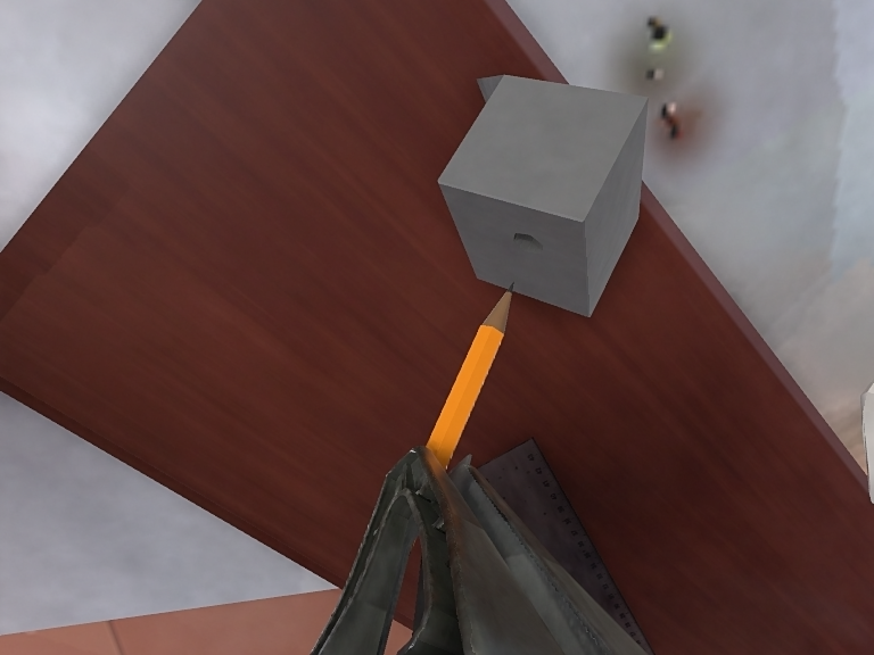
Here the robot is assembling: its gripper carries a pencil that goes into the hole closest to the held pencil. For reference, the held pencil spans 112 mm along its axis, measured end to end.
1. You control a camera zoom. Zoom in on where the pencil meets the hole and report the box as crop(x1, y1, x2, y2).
crop(400, 220, 580, 400)
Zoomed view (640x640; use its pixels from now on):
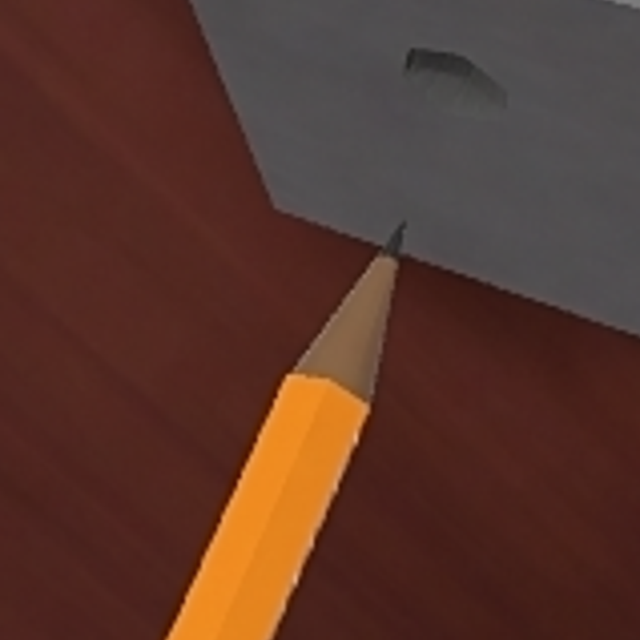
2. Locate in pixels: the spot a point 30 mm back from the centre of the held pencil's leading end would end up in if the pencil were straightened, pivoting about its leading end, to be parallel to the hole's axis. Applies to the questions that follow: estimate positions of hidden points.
[232, 536]
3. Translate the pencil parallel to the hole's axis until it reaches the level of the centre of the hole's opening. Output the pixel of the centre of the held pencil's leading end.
[467, 105]
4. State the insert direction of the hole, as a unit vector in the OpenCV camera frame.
[0.48, -0.84, 0.27]
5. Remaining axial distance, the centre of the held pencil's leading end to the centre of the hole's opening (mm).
11.9 mm
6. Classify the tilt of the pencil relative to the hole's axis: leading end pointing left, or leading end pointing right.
left
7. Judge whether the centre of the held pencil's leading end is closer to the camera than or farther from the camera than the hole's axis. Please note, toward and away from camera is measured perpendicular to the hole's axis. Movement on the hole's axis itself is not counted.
farther
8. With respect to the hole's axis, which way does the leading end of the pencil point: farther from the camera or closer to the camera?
farther
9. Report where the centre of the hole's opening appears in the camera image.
[455, 85]
